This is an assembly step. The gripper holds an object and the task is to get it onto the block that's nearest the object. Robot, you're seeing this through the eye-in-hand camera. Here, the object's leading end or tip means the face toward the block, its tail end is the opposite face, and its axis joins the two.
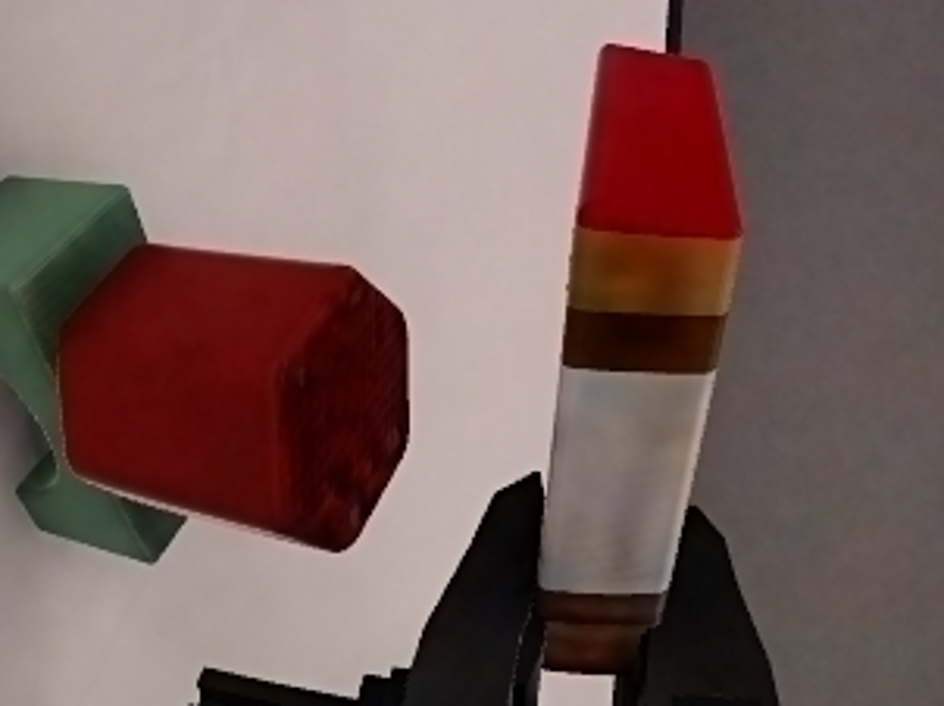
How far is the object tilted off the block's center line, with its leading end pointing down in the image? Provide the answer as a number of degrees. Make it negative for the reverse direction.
-0.2
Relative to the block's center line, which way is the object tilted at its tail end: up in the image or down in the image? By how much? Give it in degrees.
Down, 0.2°
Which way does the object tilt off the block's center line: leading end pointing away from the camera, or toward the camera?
Toward
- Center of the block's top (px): (355, 411)
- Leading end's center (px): (559, 363)
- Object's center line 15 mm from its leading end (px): (670, 375)
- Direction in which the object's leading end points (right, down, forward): [-0.99, -0.11, 0.00]
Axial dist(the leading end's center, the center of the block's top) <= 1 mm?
No
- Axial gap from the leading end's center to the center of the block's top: 30.0 mm
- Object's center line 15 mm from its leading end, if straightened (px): (669, 373)
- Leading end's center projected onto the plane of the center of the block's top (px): (362, 340)
